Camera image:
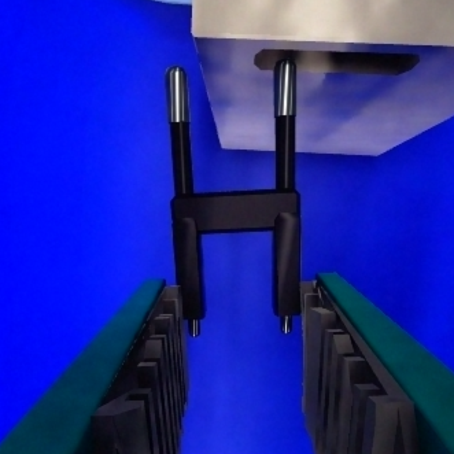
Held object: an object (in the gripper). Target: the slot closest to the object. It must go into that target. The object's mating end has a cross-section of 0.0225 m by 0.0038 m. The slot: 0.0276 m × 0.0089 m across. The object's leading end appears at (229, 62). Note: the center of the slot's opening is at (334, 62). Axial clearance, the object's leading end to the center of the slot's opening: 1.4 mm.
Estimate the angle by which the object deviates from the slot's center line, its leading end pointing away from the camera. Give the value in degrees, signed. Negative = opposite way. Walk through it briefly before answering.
If it were straight, the object would be seen about 70° from end-on
It's seen about 75° from end-on
Its rear end leans 75 - 70 = 5° farther from the camera, so its leading end points closer to the camera
=> -5

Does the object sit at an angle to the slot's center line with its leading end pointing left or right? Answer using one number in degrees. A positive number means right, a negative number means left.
-5

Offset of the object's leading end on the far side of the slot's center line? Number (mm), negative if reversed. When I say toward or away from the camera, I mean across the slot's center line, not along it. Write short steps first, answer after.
Leading end at (229, 62), slot at (334, 62)
Gap along the axis ≈ 1.4 mm
Pushed straight in, it lands at (230, 53)
Its miss has a component of 8.2 px closer to the camera
Scale that way ≈ 2.46 px/mm
Offset = 8.2 / 2.46 = 3.3 mm
=> -3.3
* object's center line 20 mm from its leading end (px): (234, 184)
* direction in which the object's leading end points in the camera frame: [-0.05, -0.96, -0.27]
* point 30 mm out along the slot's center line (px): (316, 237)
